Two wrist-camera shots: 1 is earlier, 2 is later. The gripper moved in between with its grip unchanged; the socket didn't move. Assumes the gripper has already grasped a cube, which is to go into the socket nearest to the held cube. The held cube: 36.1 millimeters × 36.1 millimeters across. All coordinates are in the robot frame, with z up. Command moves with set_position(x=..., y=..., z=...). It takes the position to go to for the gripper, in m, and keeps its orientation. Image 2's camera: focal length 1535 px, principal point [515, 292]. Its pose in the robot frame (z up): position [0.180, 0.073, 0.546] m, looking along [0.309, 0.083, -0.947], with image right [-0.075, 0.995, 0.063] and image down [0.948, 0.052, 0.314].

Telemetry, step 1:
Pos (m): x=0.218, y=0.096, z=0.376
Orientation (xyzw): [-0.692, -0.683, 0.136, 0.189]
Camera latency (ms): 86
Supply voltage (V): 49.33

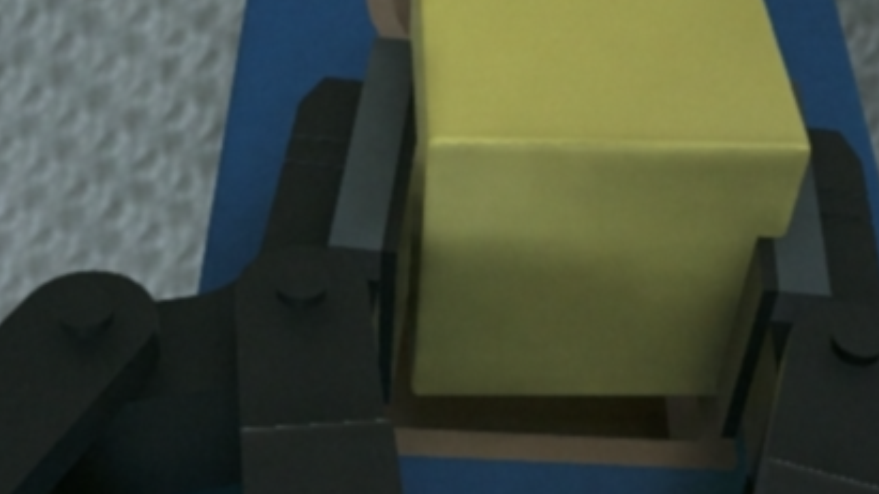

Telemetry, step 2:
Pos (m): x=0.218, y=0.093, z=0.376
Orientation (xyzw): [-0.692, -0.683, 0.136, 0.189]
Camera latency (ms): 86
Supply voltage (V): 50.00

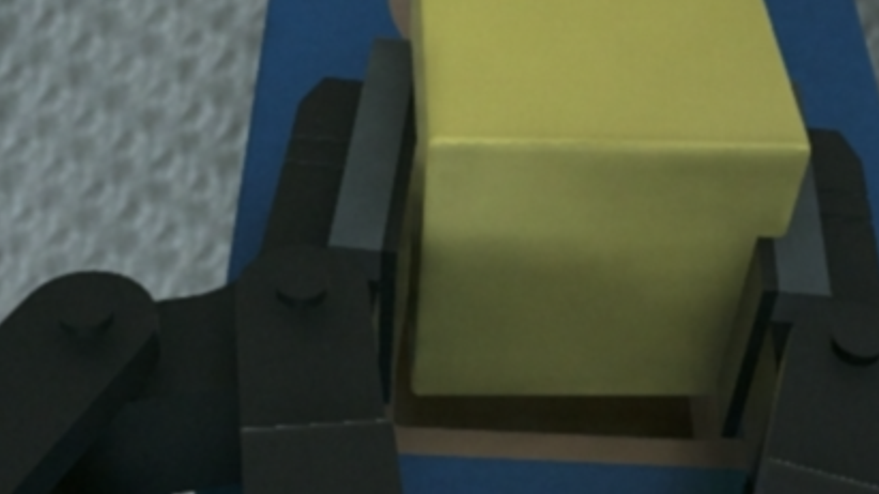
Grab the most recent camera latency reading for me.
86 ms
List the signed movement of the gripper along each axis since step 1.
x=0.000, y=-0.003, z=0.000
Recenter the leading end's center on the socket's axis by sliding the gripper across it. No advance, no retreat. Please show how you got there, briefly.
Now at x=0.218, y=0.093, z=0.376
Move by x=0.001, y=0.000, z=0.002
x: 0.218 + 0.001 = 0.219
y: 0.093 + 0.000 = 0.093
z: 0.376 + 0.002 = 0.378
So: set_position(x=0.219, y=0.093, z=0.378)
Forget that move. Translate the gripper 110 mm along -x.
set_position(x=0.108, y=0.093, z=0.376)
